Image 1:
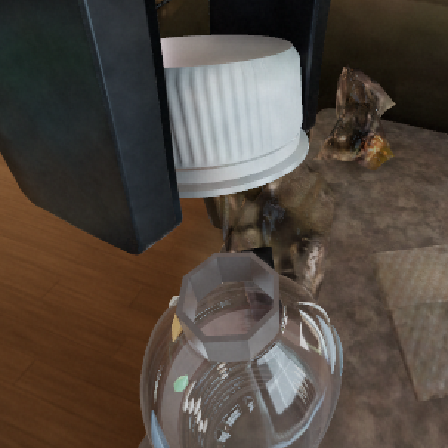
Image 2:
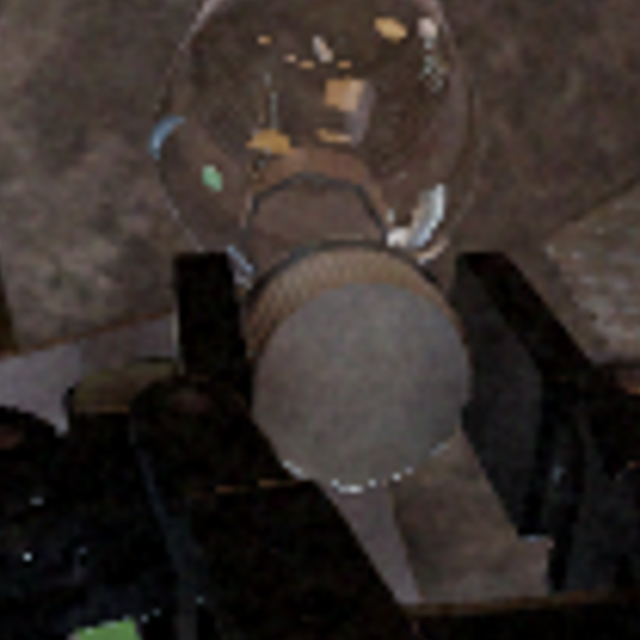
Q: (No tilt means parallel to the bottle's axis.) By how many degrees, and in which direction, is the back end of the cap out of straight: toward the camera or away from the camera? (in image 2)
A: 10°, toward the camera
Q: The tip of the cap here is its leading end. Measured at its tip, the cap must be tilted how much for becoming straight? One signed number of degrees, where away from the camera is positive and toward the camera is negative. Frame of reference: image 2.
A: -10°
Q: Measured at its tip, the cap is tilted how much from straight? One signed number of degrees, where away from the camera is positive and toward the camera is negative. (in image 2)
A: +10°
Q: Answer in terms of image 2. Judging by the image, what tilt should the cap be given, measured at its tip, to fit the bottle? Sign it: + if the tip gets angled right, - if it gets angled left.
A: 10°
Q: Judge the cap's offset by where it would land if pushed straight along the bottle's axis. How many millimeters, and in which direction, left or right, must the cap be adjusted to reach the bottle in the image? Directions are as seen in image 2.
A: 5 mm, left
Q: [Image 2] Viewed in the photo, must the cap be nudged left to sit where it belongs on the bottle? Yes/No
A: Yes
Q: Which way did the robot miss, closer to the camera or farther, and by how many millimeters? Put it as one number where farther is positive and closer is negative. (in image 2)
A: -1 mm
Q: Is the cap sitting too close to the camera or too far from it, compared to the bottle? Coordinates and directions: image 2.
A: Too close
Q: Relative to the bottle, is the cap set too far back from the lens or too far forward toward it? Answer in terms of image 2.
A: Too far forward toward the lens, 1 mm.
